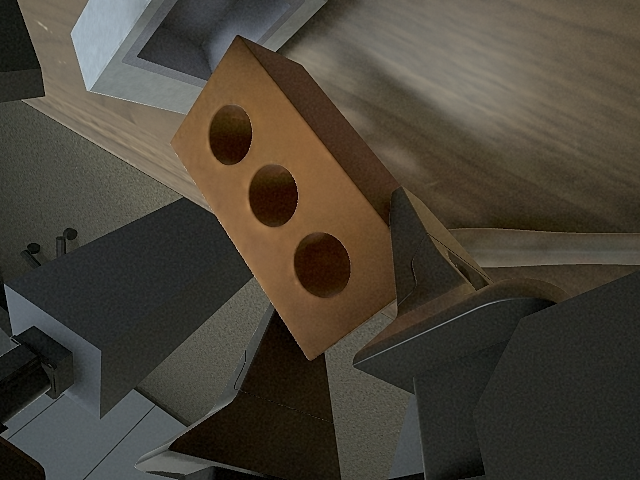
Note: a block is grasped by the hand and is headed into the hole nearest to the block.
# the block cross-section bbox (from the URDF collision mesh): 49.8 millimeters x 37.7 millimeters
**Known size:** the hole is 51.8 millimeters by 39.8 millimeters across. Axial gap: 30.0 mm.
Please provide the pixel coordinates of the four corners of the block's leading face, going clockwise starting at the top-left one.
[236, 32], [301, 64], [237, 151], [168, 143]

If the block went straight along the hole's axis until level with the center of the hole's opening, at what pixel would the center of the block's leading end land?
[214, 40]

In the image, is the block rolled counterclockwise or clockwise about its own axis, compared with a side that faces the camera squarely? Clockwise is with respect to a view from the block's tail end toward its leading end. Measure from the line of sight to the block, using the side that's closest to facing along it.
Counterclockwise

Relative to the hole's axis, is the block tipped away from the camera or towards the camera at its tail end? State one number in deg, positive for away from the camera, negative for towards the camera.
-6

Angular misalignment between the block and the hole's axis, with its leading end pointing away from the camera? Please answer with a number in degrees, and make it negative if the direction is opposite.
6

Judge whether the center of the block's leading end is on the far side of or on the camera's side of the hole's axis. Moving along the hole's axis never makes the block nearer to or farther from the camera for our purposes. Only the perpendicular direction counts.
Far side

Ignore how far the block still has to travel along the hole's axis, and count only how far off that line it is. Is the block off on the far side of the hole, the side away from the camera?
Yes

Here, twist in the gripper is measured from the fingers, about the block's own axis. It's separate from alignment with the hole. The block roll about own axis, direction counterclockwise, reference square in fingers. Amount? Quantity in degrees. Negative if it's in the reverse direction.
-5

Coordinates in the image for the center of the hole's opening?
[214, 31]

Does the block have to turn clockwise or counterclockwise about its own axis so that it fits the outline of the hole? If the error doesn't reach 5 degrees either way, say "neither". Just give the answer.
neither

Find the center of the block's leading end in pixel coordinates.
[236, 102]

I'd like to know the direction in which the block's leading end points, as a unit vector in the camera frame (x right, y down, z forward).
[-0.56, -0.79, 0.25]

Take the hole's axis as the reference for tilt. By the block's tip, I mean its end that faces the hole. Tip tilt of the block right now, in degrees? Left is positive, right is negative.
+14°
